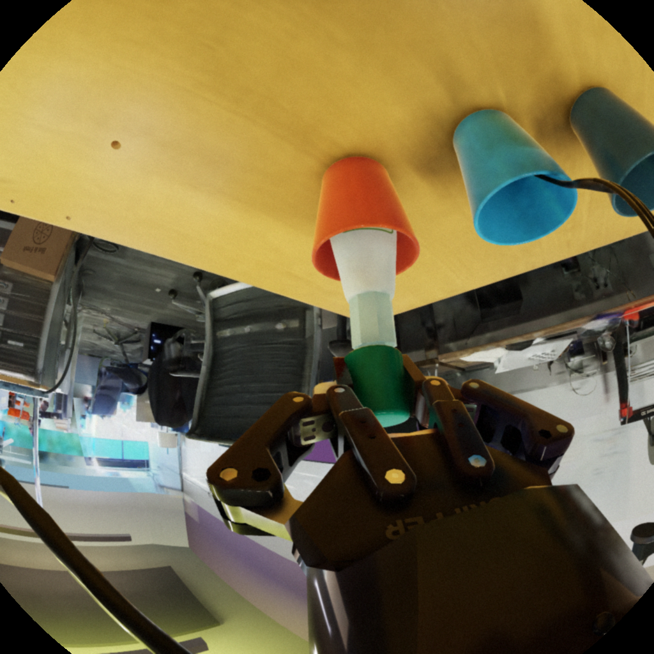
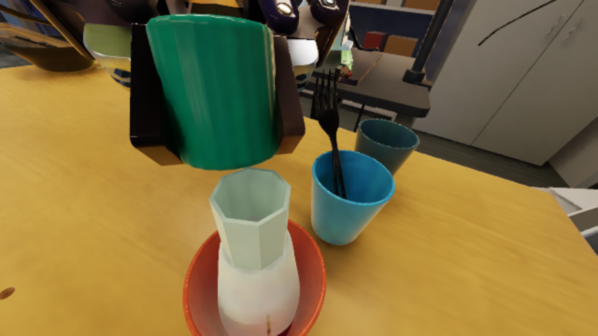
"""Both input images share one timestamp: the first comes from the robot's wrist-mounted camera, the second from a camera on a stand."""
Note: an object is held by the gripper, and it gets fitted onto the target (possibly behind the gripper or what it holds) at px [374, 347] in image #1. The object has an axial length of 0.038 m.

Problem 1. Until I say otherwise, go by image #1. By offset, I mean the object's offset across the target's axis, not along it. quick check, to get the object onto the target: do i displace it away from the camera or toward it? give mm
away from the camera, 13.3 mm

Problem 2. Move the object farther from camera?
Yes

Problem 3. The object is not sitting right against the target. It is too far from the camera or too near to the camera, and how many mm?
Too near to the camera, by 13.3 mm.

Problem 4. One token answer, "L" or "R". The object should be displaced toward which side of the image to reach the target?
R

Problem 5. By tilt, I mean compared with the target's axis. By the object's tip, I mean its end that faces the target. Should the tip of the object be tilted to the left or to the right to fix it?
The tip should be tilted to the right.

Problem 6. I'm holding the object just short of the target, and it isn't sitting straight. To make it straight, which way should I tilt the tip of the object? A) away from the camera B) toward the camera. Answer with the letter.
B

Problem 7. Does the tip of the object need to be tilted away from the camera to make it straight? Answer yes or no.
no

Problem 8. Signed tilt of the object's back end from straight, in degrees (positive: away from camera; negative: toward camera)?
-15°
